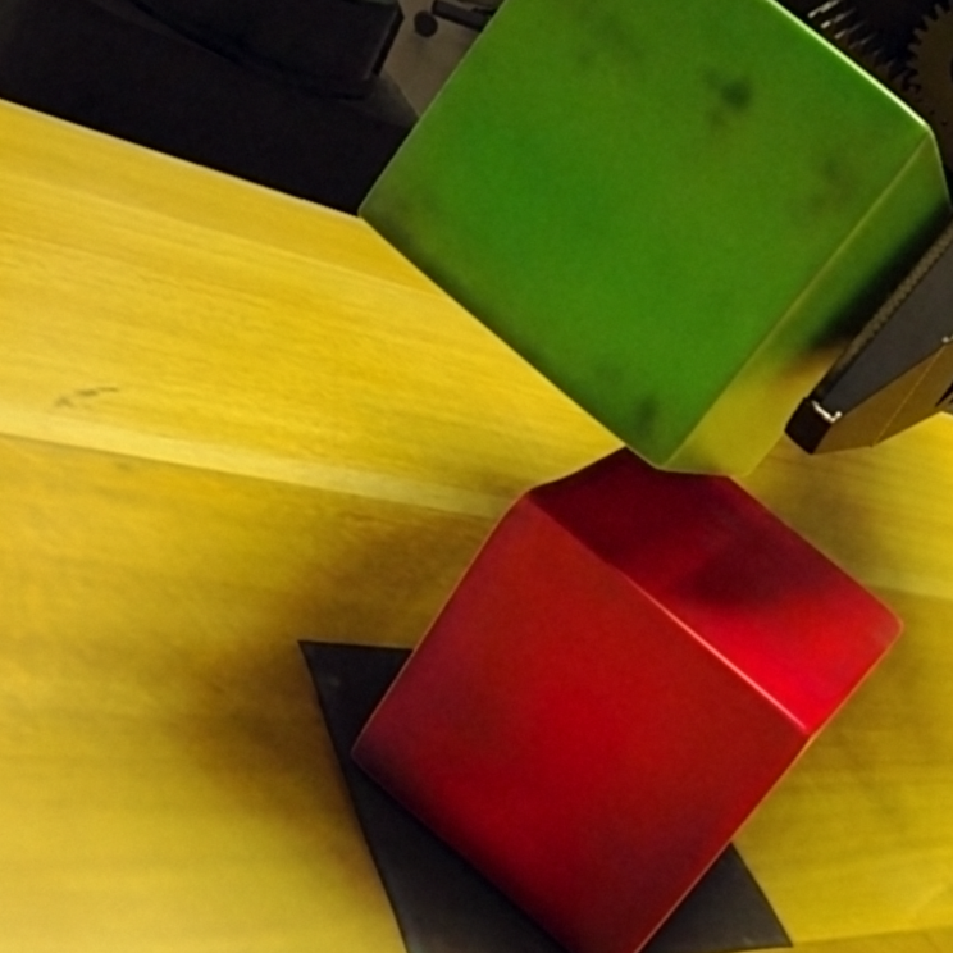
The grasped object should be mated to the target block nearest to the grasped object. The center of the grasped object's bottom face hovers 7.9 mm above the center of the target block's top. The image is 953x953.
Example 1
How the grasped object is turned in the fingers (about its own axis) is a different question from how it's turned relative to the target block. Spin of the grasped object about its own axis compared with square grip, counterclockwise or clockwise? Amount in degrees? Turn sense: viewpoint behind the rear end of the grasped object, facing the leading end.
3 degrees clockwise
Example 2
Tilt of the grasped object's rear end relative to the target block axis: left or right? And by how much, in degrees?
4 degrees right
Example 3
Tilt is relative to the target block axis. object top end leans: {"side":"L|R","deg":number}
{"side":"R","deg":4}
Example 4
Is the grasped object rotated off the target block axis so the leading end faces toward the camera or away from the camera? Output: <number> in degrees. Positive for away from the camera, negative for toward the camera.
-15
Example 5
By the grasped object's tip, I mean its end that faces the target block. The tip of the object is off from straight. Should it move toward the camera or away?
away
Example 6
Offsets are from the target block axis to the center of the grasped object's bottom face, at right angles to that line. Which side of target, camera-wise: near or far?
Far.
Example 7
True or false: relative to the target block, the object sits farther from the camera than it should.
True
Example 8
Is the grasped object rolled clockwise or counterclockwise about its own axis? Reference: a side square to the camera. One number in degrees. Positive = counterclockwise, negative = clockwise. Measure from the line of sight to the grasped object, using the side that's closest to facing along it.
-19
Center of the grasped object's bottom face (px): (570, 362)
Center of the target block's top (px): (733, 559)
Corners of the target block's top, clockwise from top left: (513, 484), (671, 421), (913, 620), (815, 739)
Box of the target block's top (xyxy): [513, 421, 913, 739]
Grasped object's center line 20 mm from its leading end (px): (683, 212)
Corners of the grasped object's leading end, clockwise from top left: (348, 213), (506, 279), (746, 480), (655, 474)
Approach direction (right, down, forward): [-0.54, 0.73, 0.42]
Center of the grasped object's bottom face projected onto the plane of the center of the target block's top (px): (535, 419)
